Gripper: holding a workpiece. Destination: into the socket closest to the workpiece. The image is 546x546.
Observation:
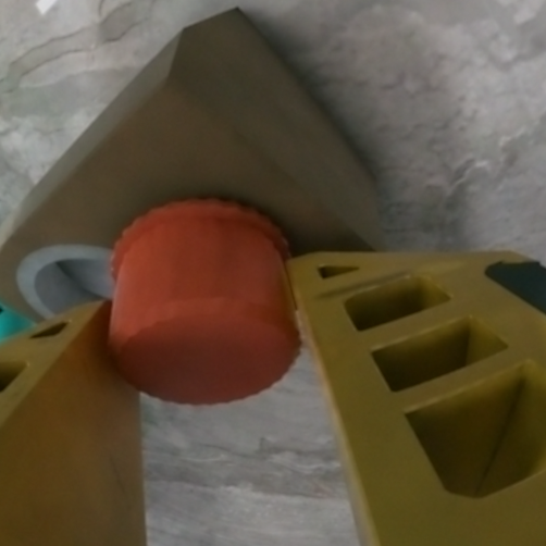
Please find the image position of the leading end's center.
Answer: (201, 269)
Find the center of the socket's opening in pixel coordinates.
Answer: (105, 304)
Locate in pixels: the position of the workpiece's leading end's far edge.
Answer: (185, 323)
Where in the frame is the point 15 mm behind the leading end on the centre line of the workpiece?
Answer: (204, 335)
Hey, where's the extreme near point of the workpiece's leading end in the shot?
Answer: (221, 198)
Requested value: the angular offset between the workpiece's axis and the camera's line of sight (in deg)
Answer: 46
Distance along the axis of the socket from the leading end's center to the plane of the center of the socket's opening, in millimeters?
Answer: 4.3 mm
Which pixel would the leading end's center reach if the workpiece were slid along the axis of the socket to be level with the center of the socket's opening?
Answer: (203, 251)
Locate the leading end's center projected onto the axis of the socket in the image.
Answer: (101, 319)
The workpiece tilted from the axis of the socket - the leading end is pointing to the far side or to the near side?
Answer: far side
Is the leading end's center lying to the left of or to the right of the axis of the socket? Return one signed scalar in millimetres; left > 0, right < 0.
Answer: -17.9
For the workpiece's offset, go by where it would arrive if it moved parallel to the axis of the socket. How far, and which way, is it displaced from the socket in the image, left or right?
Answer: 17.9 mm right
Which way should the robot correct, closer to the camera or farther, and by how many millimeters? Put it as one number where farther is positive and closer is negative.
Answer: +27.4 mm
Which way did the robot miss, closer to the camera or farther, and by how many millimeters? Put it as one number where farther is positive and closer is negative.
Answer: -27.4 mm
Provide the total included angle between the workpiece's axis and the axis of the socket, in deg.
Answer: 11
